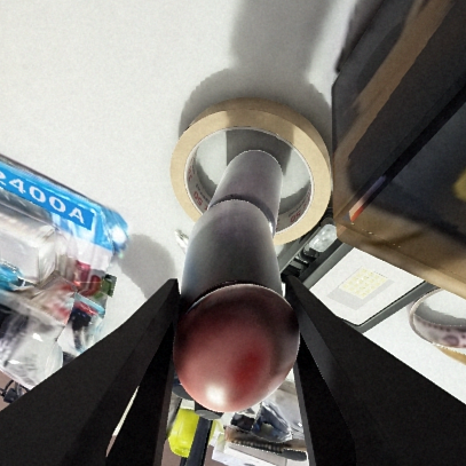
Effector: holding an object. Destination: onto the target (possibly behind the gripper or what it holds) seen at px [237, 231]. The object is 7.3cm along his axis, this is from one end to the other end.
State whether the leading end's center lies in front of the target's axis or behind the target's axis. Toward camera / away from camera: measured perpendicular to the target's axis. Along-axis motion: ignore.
In front

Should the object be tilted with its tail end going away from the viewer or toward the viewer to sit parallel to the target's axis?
Away

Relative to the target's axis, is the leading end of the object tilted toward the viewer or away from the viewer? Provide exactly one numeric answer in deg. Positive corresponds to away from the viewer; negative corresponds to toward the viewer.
+19.5

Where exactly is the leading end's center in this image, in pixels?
[229, 247]

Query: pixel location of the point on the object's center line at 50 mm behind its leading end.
[230, 317]

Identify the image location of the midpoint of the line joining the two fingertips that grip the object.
[232, 290]

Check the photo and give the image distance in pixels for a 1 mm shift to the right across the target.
1.9

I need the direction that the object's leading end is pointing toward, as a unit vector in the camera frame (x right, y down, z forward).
[-0.05, -0.37, 0.93]

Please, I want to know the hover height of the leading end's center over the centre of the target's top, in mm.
17.4 mm

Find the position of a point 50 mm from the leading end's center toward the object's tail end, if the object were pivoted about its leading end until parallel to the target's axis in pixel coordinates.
[198, 343]

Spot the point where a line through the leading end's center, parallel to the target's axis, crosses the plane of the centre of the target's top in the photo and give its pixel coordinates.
[236, 224]
